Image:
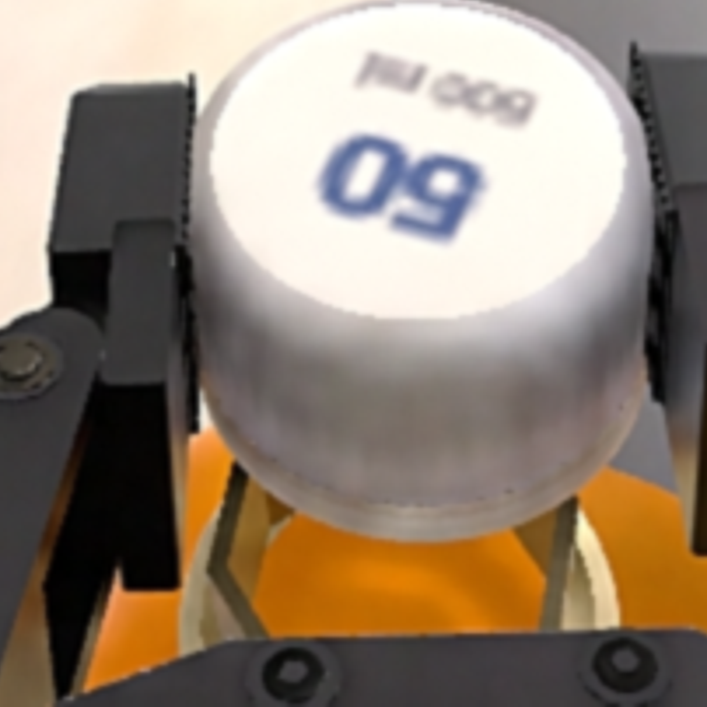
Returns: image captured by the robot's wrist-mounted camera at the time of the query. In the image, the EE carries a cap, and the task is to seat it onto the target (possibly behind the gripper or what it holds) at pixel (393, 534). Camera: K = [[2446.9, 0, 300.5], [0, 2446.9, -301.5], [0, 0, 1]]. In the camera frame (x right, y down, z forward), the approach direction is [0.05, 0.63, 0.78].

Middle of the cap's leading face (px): [421, 345]
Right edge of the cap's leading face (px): [646, 339]
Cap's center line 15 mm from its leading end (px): [418, 207]
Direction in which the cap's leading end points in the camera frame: [0.04, 0.79, 0.61]
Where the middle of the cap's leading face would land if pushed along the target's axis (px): [421, 368]
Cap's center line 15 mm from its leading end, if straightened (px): [419, 250]
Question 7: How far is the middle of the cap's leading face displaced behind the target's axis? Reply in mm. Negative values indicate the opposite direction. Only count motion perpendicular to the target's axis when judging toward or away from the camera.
12.2
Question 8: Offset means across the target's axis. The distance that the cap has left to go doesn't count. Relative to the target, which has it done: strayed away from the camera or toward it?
away
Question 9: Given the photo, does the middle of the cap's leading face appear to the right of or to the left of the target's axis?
Right
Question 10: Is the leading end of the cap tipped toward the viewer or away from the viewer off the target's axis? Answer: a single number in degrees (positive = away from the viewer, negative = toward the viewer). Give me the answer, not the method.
-13.0
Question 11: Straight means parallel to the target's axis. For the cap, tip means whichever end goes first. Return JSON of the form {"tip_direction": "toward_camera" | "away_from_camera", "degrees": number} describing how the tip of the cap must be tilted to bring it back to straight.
{"tip_direction": "away_from_camera", "degrees": 13.0}
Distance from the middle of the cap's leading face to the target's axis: 12.4 mm
